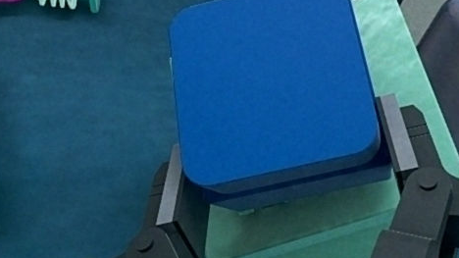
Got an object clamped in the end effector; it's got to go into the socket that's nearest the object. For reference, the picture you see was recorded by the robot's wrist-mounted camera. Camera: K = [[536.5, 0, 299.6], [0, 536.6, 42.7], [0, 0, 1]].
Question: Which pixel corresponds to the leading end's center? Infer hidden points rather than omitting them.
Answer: [298, 117]
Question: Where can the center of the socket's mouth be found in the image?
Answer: [295, 116]
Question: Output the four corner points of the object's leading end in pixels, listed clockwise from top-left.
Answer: [215, 64], [356, 30], [393, 178], [234, 212]
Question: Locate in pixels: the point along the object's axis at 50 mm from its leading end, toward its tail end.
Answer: [272, 83]
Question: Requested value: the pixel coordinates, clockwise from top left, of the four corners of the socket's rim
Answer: [207, 70], [345, 27], [394, 168], [238, 216]
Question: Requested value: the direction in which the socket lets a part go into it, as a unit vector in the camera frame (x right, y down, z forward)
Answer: [0.15, 0.38, 0.91]
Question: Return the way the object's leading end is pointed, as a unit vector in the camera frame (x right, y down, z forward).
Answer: [0.17, 0.36, 0.92]
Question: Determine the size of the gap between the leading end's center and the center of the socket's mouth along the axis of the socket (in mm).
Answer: 6.5 mm
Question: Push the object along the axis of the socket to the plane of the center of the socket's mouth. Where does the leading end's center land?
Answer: [300, 121]
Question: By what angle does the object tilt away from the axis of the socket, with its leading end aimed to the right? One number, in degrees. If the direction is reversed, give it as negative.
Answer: 1
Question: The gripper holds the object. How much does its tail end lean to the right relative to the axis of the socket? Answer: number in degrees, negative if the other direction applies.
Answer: -1
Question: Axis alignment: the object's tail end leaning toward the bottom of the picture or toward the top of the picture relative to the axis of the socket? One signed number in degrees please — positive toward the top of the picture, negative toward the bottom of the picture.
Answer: -1
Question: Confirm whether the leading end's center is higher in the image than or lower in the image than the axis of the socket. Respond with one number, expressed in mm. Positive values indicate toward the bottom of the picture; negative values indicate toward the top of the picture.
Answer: 2.3
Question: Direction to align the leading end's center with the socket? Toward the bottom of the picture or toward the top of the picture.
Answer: up
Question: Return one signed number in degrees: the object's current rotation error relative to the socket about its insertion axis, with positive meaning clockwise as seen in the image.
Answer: 5
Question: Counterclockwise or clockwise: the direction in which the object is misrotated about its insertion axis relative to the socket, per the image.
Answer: clockwise
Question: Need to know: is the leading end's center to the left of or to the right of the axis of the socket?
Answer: right
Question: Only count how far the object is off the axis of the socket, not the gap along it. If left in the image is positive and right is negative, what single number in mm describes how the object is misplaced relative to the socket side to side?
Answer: -2.4 mm
